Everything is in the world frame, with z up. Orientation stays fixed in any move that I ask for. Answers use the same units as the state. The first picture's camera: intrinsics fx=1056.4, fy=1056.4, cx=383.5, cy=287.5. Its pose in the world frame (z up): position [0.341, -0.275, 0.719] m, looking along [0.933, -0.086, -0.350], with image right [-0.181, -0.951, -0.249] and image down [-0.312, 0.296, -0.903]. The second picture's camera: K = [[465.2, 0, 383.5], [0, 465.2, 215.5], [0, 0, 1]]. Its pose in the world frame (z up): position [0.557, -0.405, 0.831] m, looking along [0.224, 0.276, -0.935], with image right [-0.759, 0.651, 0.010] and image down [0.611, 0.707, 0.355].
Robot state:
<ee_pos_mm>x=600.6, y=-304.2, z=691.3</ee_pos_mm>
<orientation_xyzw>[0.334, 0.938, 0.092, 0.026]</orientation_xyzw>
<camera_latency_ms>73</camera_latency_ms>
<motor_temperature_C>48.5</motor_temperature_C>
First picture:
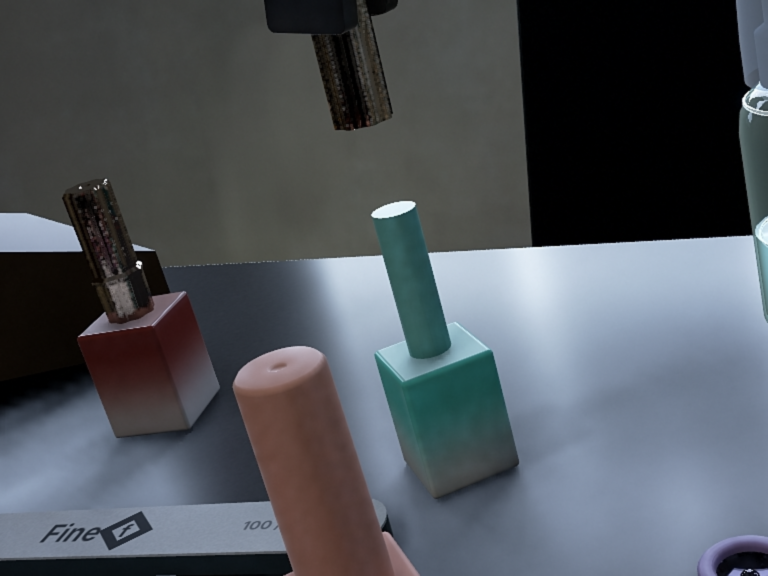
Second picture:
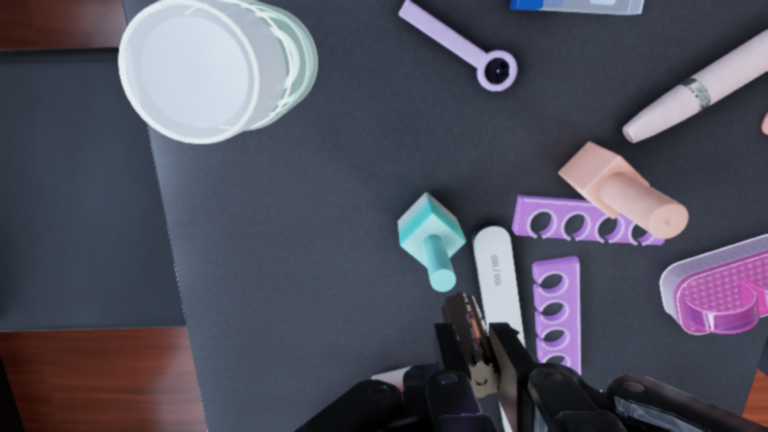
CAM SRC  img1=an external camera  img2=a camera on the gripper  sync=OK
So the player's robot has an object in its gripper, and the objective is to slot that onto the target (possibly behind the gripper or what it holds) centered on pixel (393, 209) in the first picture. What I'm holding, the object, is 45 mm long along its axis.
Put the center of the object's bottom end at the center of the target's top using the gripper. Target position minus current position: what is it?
x=3.1, y=-1.8, z=-25.0
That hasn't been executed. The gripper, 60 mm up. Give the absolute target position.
x=600.6, y=-304.2, z=751.3
